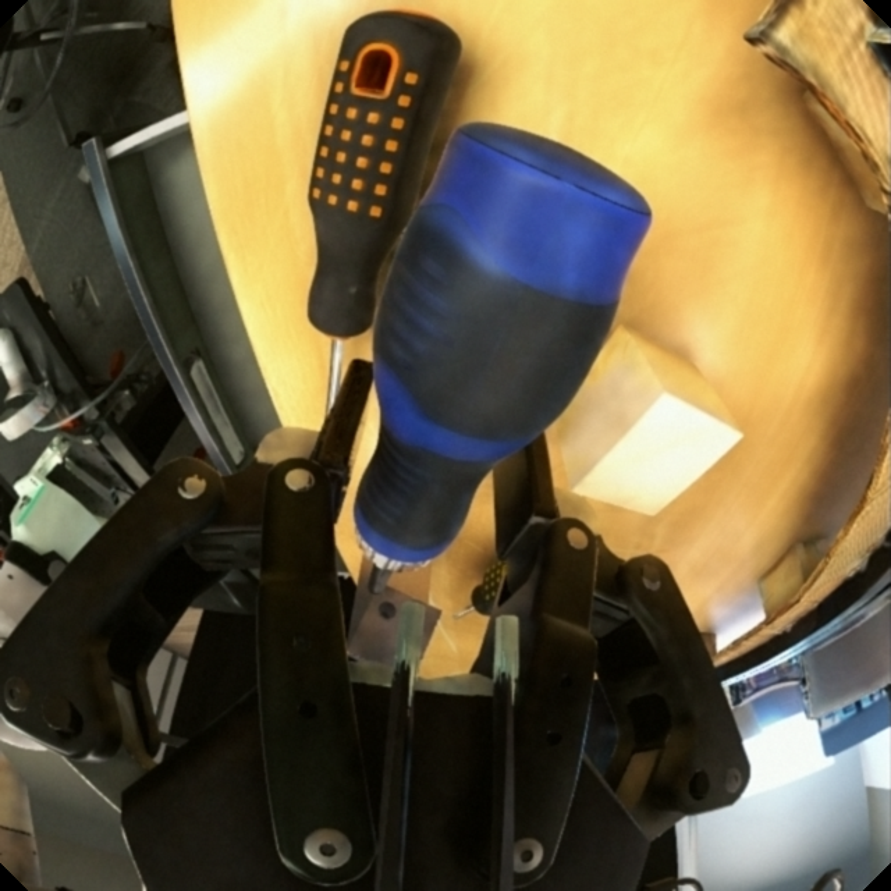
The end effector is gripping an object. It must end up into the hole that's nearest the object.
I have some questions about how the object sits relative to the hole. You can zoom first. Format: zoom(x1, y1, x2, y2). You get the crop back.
zoom(280, 530, 420, 670)
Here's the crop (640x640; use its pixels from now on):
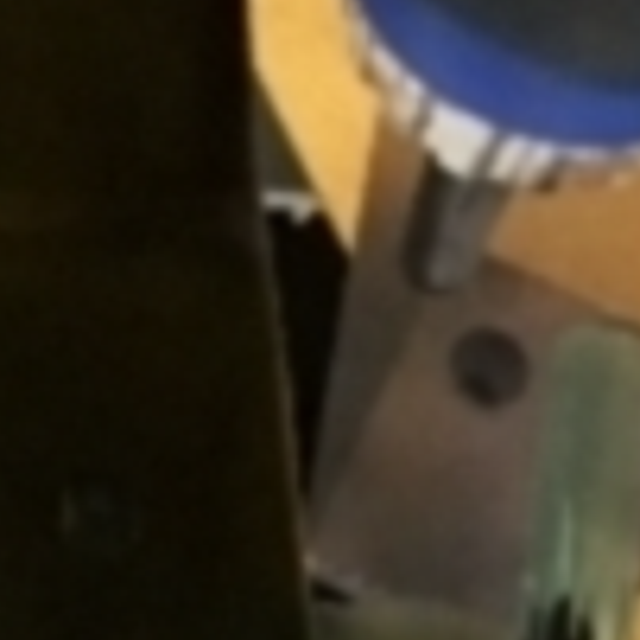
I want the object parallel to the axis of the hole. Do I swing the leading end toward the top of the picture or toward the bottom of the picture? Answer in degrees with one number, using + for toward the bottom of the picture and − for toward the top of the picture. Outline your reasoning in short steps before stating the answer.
Leading end at (434, 260)
50 mm back along its center line: (519, 68)
If it were straight, that would be at (487, 137)
The difference has a component of 73.2 px toward the top of the picture
At about 12.07 px/mm, that's 73.2 / 12.07 = 6.1 mm
Its back end leans asin(6.1 / 50) = 7° that way, so its leading end points toward the bottom of the picture
Final answer: -7
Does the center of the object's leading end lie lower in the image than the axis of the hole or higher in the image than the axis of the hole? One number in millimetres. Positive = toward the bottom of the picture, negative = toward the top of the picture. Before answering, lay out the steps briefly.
Leading end at (434, 260), hole at (489, 368)
Gap along the axis ≈ 18.7 mm
Pushed straight in, it lands at (420, 292)
Its miss has a component of 70.0 px toward the top of the picture
Scale that way ≈ 8.73 px/mm
Offset = 70.0 / 8.73 = 8.0 mm
Final answer: -8.0
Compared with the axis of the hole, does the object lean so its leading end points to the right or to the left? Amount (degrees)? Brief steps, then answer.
Leading end at (434, 260)
50 mm back along its center line: (519, 68)
If it were straight, that would be at (487, 137)
The difference has a component of 28.8 px to the right
At about 12.52 px/mm, that's 28.8 / 12.52 = 2.3 mm
Its back end leans asin(2.3 / 50) = 3° that way, so its leading end points to the left
Final answer: 3° left
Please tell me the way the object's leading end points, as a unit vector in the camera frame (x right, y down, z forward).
[-0.28, 0.60, 0.75]
